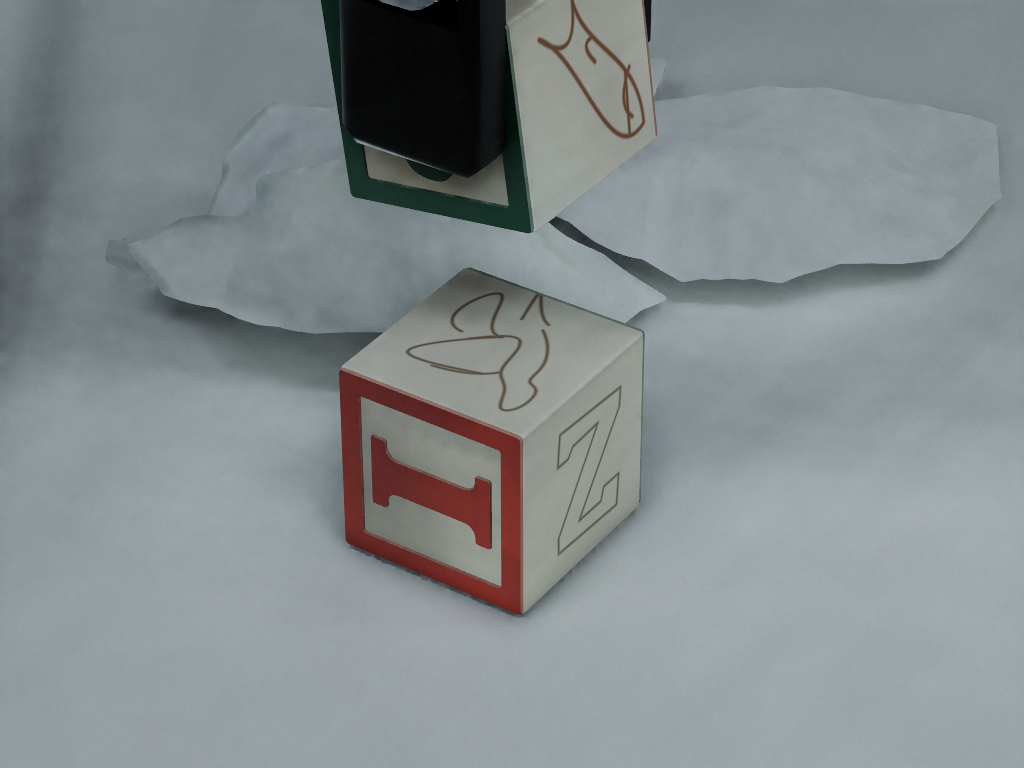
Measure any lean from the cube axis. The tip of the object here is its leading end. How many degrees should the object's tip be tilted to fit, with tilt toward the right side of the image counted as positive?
-6.4°
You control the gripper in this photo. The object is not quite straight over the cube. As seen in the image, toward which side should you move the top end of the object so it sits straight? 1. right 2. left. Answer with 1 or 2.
1
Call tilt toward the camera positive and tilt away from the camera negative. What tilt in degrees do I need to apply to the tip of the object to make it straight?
-5.2°
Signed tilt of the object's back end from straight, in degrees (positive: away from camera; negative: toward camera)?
+5.2°
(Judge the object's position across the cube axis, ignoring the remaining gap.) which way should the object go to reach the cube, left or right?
left
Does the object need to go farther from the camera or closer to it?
Closer to the camera, by 11.2 mm.
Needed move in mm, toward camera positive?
11.2 mm
